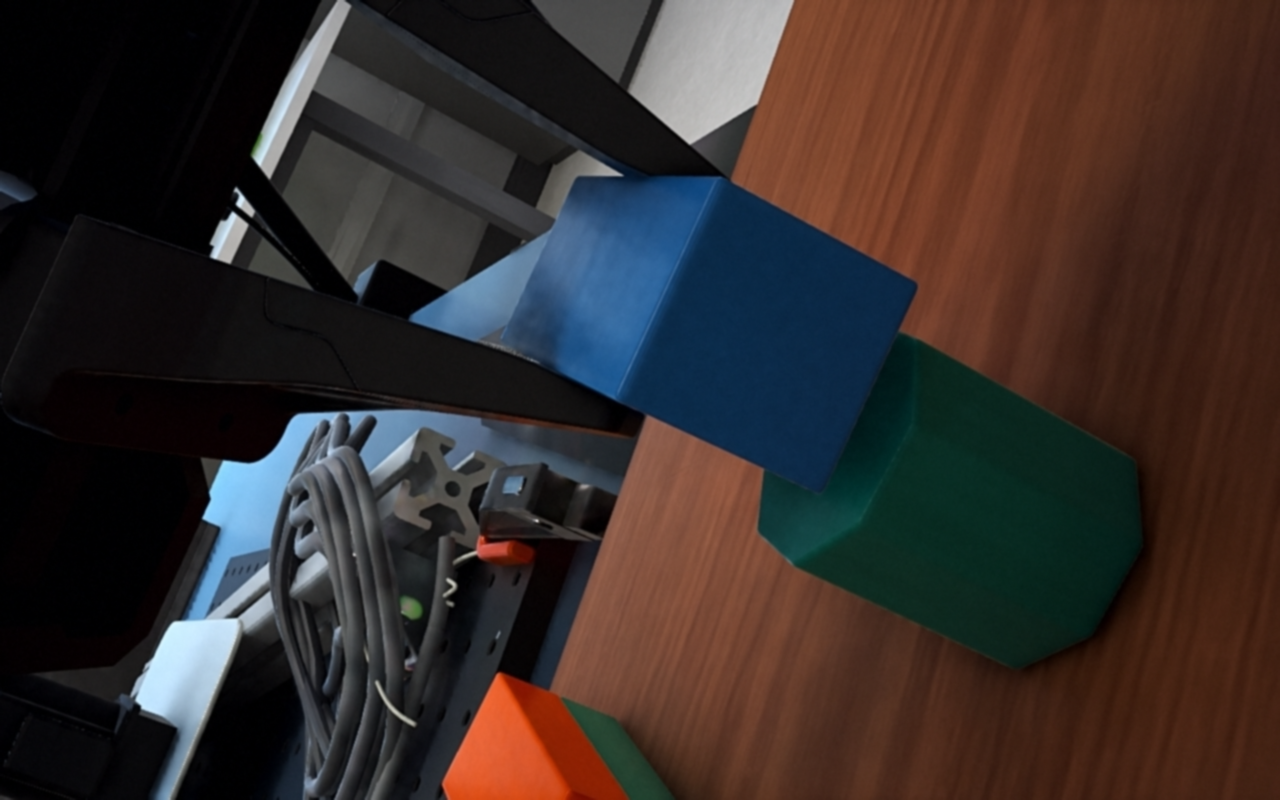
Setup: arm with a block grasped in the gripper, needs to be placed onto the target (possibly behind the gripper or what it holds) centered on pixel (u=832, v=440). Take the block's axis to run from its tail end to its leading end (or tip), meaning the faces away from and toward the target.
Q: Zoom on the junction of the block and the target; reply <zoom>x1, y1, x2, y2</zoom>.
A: <zoom>450, 140, 1000, 690</zoom>
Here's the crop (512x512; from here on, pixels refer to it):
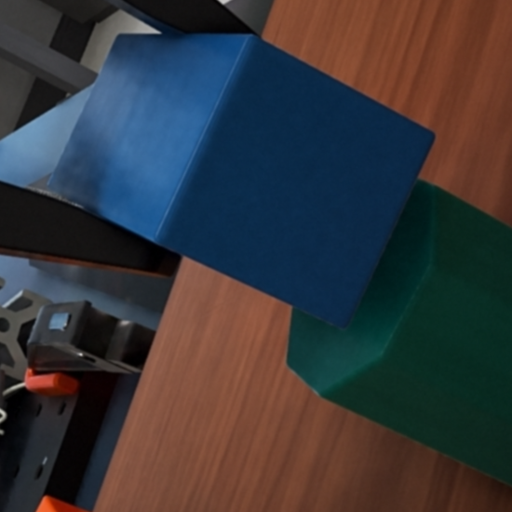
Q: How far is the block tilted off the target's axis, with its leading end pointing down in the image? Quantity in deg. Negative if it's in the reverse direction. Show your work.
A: Leading end at (301, 205)
20 mm back along its center line: (188, 149)
If it were straight, that would be at (189, 146)
The difference has a component of 3.0 px down in the image
At about 6.98 px/mm, that's 3.0 / 6.98 = 0.4 mm
Its tail end leans asin(0.4 / 20) = 1° that way, so its leading end points up in the image
Final answer: -1
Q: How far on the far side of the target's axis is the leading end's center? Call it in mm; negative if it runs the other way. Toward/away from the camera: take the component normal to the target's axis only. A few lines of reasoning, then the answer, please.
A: Leading end at (301, 205), target at (355, 279)
Gap along the axis ≈ 11.5 mm
Pushed straight on, it lands at (363, 237)
Its miss has a component of 12.4 px away from the camera
Scale that way ≈ 3.09 px/mm
Offset = 12.4 / 3.09 = 4.0 mm
Final answer: 4.0
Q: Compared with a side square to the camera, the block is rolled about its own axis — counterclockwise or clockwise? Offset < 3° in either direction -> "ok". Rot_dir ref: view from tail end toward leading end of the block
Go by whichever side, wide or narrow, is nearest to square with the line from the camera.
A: Counterclockwise
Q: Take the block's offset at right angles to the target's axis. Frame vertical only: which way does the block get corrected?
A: Toward the bottom
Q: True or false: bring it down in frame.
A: True
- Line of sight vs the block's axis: 65°
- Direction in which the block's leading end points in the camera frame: [0.85, 0.40, 0.35]
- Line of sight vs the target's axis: 62°
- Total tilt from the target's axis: 1°
